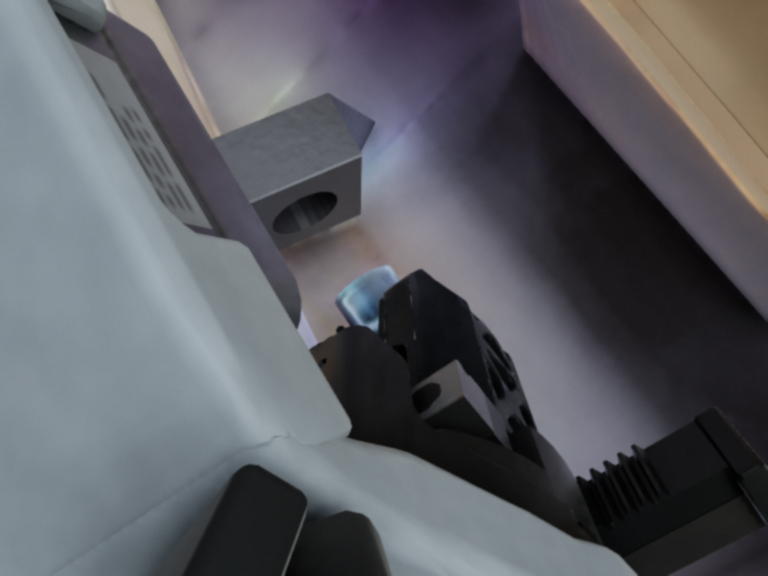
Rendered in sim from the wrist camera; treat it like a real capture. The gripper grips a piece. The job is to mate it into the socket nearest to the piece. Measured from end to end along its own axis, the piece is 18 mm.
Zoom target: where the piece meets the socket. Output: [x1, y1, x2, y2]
[250, 110, 470, 330]
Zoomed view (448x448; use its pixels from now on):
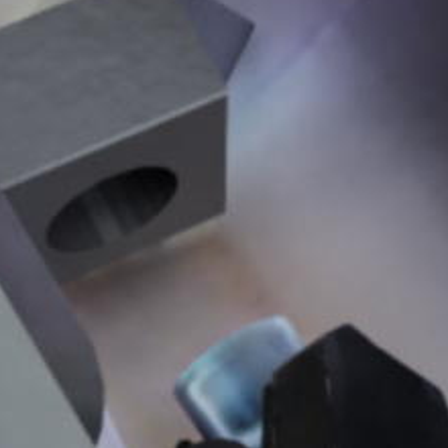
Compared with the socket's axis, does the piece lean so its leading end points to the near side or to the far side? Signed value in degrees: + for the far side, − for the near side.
0
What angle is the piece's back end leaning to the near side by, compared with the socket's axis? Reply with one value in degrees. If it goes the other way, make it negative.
0
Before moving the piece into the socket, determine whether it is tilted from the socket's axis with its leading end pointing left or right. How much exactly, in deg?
left, 7 degrees
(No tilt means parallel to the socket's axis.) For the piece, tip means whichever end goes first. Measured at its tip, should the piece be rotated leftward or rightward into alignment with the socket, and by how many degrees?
Rightward, 7°
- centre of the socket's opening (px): (112, 210)
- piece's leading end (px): (230, 357)
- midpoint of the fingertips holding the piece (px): (271, 412)
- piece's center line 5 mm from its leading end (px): (252, 389)
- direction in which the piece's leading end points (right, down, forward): [-0.56, -0.78, 0.28]
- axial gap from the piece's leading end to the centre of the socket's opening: 25.7 mm
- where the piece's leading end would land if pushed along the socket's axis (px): (144, 193)
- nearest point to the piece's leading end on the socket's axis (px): (197, 375)
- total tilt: 7 degrees
